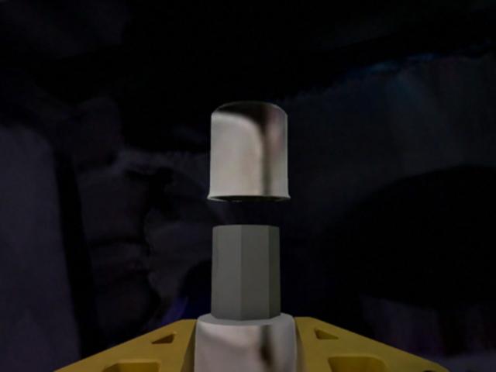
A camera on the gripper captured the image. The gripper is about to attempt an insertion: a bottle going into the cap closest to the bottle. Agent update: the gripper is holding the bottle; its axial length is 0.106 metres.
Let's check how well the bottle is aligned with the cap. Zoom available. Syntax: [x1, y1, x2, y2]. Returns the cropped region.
[110, 82, 400, 372]
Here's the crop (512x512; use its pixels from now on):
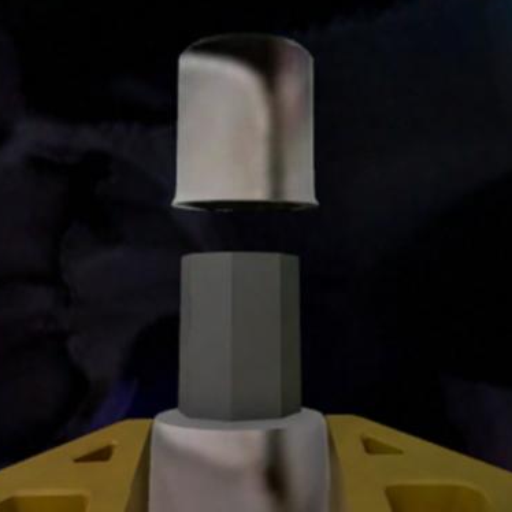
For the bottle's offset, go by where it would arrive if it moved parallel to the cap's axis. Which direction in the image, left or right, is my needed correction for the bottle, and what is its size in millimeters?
Right, 0.9 mm
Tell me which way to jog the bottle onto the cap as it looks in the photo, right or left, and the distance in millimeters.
Right, 0.9 millimeters
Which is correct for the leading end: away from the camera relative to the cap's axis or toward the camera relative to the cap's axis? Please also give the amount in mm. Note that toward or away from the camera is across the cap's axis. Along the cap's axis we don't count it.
Unclear from this view: somewhere between 15.0 mm toward and 3.0 mm toward. I'd look again from closer, or from another side.
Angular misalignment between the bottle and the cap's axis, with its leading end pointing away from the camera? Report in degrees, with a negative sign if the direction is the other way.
5
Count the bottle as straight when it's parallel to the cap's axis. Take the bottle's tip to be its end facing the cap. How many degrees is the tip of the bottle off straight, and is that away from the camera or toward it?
5°, away from the camera
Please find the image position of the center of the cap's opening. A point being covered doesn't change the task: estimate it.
[245, 206]
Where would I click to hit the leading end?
[239, 256]
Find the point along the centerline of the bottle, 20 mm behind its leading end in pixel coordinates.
[240, 397]
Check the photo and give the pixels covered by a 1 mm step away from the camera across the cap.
0.5
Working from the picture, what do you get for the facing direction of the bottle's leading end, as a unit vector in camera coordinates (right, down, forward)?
[-0.01, -0.98, 0.20]
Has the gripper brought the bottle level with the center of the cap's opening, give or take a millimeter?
no
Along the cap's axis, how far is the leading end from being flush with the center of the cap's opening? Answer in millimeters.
8.0 mm
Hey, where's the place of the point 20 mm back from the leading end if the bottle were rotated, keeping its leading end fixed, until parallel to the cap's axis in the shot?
[238, 395]
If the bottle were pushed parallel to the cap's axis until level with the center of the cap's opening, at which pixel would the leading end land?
[239, 202]
